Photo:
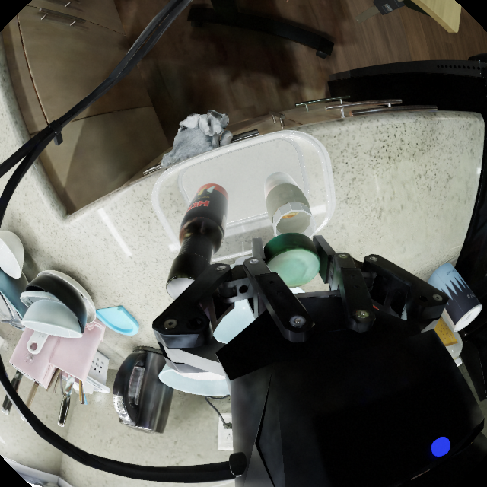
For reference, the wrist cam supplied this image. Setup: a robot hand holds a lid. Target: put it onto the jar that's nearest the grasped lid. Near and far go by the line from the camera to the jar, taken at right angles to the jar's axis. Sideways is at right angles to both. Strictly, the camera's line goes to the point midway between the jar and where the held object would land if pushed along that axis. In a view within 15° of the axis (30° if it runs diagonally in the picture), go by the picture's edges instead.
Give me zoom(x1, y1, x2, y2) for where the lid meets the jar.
zoom(230, 190, 330, 290)
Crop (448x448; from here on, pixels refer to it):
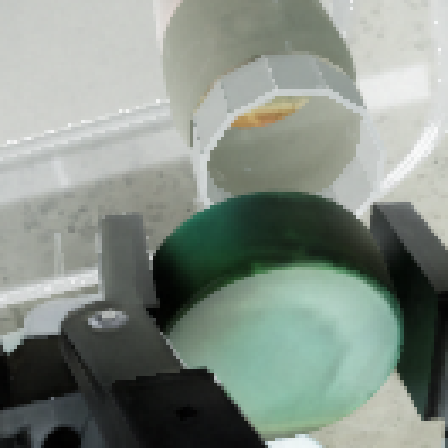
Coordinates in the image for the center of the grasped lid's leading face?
(260, 287)
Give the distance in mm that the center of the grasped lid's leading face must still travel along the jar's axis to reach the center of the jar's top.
27.2 mm
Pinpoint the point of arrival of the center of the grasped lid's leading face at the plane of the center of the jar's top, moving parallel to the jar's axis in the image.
(237, 197)
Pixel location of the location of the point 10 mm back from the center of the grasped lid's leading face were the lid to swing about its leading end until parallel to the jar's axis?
(270, 326)
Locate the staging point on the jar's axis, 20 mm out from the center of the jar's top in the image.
(315, 235)
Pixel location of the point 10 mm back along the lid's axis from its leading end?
(270, 329)
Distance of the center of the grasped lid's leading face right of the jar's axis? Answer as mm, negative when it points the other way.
-11.6
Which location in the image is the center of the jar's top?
(293, 172)
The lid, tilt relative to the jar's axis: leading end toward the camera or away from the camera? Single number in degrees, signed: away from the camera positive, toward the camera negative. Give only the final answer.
-3
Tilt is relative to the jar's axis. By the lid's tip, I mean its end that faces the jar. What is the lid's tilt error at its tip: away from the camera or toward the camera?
The tip is off by 3° toward the camera.
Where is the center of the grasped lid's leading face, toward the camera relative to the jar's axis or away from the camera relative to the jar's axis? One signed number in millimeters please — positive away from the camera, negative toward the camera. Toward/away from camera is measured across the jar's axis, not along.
1.5
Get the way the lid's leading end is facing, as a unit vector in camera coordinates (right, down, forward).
[-0.01, -0.63, 0.78]
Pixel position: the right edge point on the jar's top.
(385, 144)
